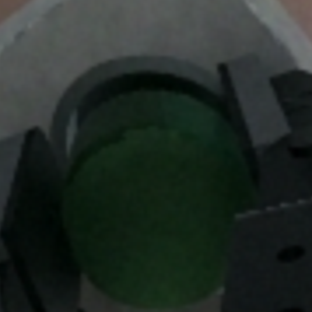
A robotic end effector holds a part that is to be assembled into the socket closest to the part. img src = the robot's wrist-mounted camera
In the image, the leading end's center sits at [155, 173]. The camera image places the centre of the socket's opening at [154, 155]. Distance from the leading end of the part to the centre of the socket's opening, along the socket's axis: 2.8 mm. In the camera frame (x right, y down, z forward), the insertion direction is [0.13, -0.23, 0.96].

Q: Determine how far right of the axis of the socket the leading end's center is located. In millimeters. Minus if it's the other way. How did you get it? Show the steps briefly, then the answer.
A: Leading end at [155, 173], socket at [154, 155]
Gap along the axis ≈ 2.8 mm
Pushed straight in, it lands at [156, 165]
Its miss has a component of 2.4 px right
Scale that way ≈ 5.93 px/mm
Offset = 2.4 / 5.93 = 0.4 mm
=> 0.4

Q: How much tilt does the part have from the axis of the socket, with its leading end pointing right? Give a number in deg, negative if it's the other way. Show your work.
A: Leading end at [155, 173]
20 mm back along its center line: [158, 228]
If it were straight, that would be at [146, 234]
The difference has a component of 10.7 px right
At about 6.81 px/mm, that's 10.7 / 6.81 = 1.6 mm
Its rear end leans asin(1.6 / 20) = 5° that way, so its leading end points left
=> -5

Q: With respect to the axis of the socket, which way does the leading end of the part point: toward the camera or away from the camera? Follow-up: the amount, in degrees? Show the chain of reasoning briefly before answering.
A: If it were straight, the part would be seen about 27° from end-on
It's seen about 23° from end-on
Its rear end leans 27 - 23 = 4° toward the camera, so its leading end points away from the camera
=> 4° away
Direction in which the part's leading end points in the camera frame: [0.05, -0.18, 0.98]
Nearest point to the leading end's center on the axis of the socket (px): [153, 163]
